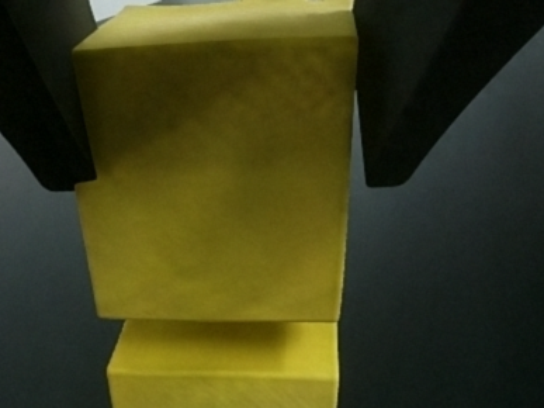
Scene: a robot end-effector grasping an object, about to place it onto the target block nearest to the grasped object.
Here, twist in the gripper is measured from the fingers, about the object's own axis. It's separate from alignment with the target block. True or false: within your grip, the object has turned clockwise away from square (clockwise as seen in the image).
True
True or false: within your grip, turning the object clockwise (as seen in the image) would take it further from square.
True
